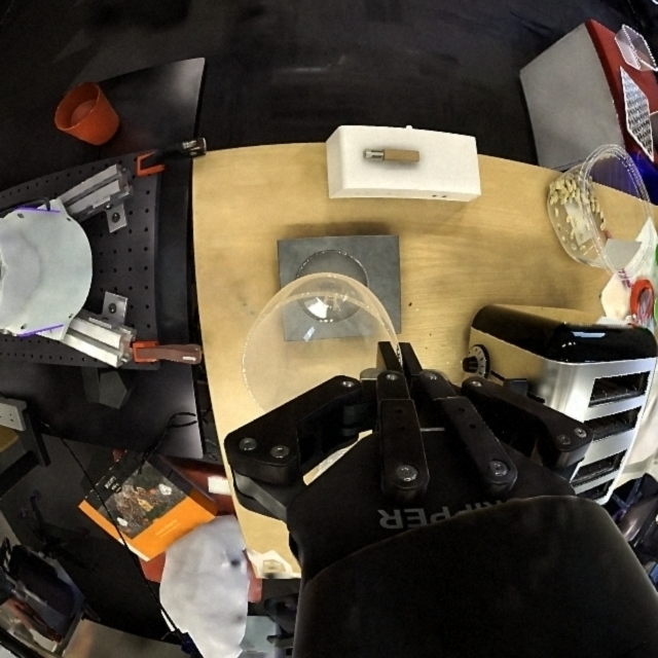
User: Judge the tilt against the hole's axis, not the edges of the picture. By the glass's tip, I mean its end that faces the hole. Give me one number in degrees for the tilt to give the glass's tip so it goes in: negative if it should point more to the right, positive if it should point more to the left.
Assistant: +7°
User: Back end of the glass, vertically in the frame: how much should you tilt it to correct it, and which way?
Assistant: 7°, up
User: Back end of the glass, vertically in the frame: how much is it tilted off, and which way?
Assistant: 7°, down
